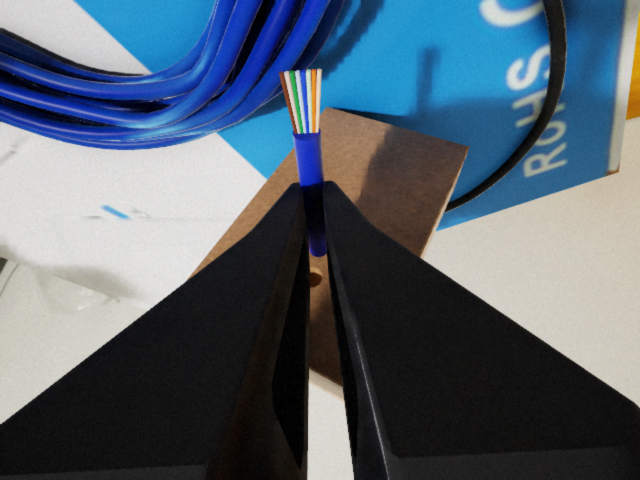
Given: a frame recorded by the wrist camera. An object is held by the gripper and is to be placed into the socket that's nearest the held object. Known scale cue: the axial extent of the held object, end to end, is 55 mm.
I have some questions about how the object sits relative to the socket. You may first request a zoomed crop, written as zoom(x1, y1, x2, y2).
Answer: zoom(250, 170, 400, 320)
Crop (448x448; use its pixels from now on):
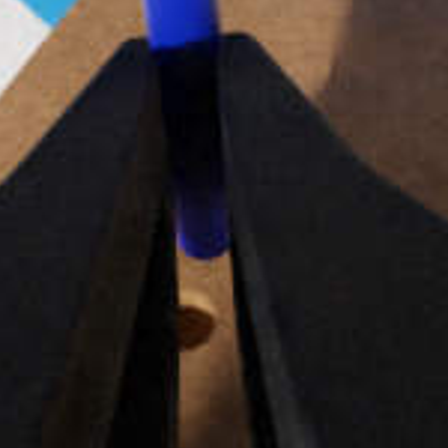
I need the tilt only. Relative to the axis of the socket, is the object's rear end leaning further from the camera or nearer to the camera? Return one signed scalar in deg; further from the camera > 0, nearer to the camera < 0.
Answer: 4
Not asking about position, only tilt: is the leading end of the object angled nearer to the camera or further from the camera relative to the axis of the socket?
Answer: Nearer
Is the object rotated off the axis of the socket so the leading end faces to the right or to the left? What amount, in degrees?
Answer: Left, 1°
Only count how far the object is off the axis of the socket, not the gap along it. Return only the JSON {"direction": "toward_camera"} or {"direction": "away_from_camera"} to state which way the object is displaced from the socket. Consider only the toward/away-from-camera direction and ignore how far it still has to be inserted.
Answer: {"direction": "away_from_camera"}
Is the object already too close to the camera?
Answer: No
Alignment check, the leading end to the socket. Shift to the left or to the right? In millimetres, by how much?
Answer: Left, 4.1 mm
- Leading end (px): (206,235)
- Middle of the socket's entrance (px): (181,319)
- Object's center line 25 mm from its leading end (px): (187,59)
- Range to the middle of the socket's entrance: 11.9 cm
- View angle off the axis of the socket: 28°
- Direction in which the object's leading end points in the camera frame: [0.06, 0.61, 0.79]
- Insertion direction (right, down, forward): [0.07, 0.55, 0.83]
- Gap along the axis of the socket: 14.4 mm
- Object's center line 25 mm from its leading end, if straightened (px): (183,76)
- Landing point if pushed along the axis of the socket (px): (215,302)
